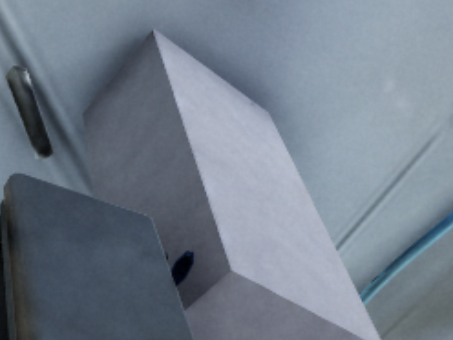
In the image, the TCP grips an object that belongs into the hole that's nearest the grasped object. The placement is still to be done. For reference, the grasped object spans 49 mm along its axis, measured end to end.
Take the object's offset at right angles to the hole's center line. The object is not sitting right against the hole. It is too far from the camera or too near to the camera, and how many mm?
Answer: Too far from the camera, by 2.6 mm.
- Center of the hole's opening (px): [181, 268]
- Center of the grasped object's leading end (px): [168, 263]
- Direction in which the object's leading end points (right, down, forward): [0.80, 0.17, 0.58]
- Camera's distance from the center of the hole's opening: 12.1 cm
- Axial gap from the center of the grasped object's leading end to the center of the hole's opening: 0.13 cm
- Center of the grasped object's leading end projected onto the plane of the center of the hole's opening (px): [173, 266]
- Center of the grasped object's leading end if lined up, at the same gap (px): [176, 266]
